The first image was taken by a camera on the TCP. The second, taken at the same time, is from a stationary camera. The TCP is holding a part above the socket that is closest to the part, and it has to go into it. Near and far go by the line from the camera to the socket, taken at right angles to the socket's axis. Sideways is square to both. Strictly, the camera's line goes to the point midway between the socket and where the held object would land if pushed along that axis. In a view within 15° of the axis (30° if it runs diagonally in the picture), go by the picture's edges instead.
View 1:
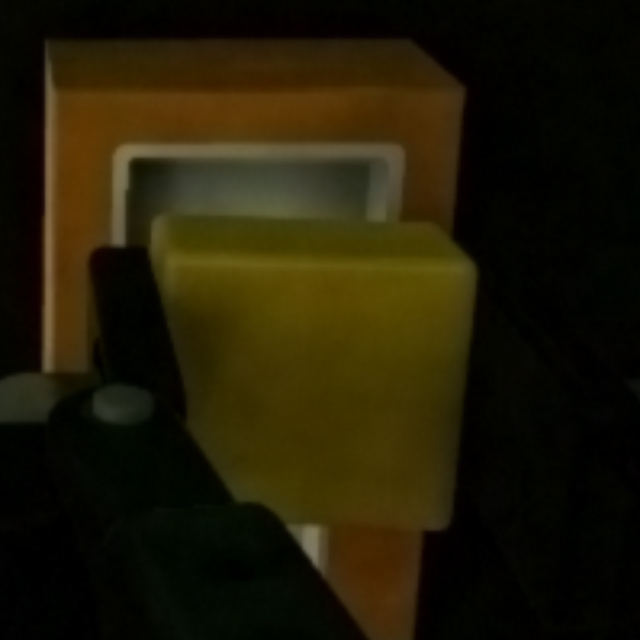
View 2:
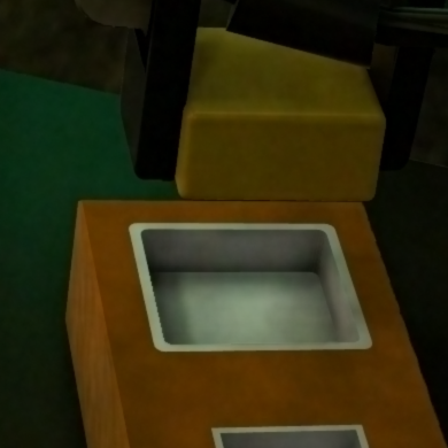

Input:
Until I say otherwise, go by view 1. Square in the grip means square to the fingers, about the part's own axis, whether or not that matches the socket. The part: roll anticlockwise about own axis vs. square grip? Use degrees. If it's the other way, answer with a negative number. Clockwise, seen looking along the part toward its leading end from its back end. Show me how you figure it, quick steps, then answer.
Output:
Across its leading end, its midline runs from (144, 337) to (427, 347)
Square in the fingers, that would run from (144, 338) to (427, 346)
So it's rolled about 1° clockwise
So: -1
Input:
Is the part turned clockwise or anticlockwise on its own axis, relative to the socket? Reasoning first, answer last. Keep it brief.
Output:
Across its leading end, its midline runs from (144, 337) to (427, 347)
Matched to the socket, that would run from (144, 341) to (427, 343)
So it's rolled about 2° clockwise
So: clockwise
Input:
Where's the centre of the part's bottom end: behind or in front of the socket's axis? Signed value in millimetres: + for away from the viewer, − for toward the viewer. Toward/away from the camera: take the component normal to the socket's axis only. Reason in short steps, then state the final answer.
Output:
View 1: leading end at (285, 342), socket at (252, 271)
View 2: leading end at (263, 155), socket at (248, 284)
Let g be the gap along the axis, d the offset away from view 1's camera, and s the offset to the right in view 1
s ≈ 0.1 mm
In view 1 it looks 8.8 mm out along the axis: 0.4 g + 0.92 d = 8.8
In view 2 it looks 21.5 mm out along the axis: 0.79 g - 0.47 d + 0.39 s = 21.5
Solving: g = 26.1 mm, d = -1.8 mm
So: -1.8
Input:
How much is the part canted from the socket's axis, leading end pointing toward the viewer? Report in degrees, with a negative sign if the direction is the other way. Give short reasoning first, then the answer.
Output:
Leading end at (285, 342)
10 mm back along its center line: (301, 375)
If it were straight, that would be at (302, 381)
The difference has a component of 6.2 px toward the viewer
At about 8.46 px/mm, that's 6.2 / 8.46 = 0.7 mm
Its back end leans asin(0.7 / 10) = 4° that way, so its leading end points away from the viewer
So: -4
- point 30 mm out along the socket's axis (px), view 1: (296, 371)
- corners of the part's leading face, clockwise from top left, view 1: (151, 209), (440, 219), (414, 470), (137, 460)
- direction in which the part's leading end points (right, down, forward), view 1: [0.02, -0.22, 0.97]
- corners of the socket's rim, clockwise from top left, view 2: (139, 229), (325, 229), (361, 342), (165, 344)
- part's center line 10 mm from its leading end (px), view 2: (270, 102)
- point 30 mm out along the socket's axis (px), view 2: (272, 141)
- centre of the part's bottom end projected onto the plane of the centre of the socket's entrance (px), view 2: (243, 278)
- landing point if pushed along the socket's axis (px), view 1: (248, 258)
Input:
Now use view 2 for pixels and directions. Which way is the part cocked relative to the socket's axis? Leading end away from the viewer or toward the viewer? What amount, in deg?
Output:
toward, 4°
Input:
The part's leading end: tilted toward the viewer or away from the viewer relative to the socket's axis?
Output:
toward
